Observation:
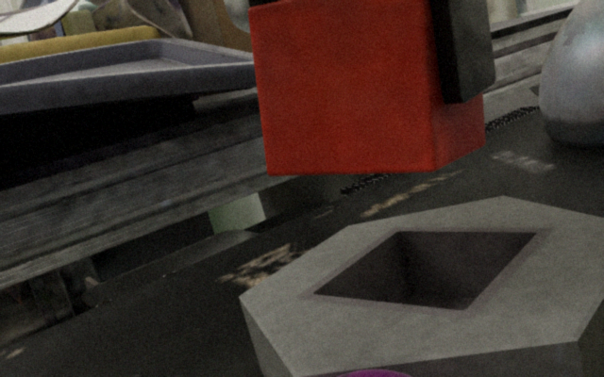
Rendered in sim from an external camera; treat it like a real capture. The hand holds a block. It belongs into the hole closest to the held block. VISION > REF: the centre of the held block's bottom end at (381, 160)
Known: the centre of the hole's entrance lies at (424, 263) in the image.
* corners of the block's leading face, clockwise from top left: (265, 177), (344, 152), (486, 145), (435, 173)
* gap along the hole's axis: 33.1 mm
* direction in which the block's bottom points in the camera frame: [0.11, 0.98, 0.16]
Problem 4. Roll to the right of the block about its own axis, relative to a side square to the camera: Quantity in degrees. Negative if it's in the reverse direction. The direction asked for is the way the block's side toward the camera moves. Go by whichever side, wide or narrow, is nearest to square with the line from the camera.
-24.3
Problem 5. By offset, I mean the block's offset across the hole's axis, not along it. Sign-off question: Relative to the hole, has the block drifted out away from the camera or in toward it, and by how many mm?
In toward the camera, 1.5 mm
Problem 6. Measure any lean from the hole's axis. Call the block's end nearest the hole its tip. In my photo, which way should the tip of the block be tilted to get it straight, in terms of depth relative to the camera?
Away from the camera
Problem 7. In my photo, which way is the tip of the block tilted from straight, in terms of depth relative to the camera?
Toward the camera
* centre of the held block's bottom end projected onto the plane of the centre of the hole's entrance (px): (406, 268)
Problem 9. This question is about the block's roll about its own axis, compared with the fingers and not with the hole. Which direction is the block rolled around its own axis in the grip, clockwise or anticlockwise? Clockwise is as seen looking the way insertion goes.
anticlockwise
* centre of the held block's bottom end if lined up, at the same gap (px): (399, 155)
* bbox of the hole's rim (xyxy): [311, 231, 537, 310]
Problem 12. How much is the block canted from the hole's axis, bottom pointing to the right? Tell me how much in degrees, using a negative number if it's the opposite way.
-8.1
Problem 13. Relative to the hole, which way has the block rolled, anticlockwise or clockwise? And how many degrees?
10.6° anticlockwise
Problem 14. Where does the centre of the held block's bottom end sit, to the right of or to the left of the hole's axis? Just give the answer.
left
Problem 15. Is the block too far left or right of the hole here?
left
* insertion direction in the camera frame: [0.26, 0.94, 0.21]
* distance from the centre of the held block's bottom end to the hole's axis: 5.6 mm
